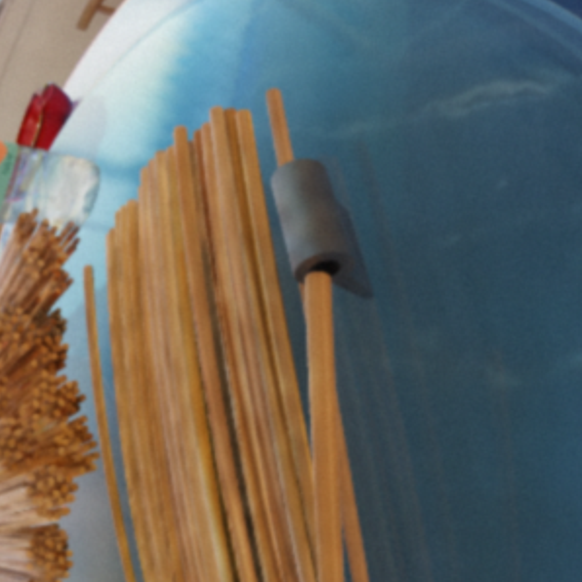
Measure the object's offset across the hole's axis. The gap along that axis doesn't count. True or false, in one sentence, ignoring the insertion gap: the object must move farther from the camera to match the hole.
True, it must move farther from the camera.
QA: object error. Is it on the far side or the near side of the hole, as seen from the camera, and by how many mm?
Near side, 2.7 mm
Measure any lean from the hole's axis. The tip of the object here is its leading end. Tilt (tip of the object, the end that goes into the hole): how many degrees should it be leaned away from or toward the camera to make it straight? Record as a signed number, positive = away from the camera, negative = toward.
5°
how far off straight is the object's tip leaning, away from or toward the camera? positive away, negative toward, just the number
-5°
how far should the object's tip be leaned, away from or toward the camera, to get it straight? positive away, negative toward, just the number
+5°
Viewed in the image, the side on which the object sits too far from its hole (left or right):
Left
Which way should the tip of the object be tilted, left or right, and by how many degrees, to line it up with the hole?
Left, 11 degrees
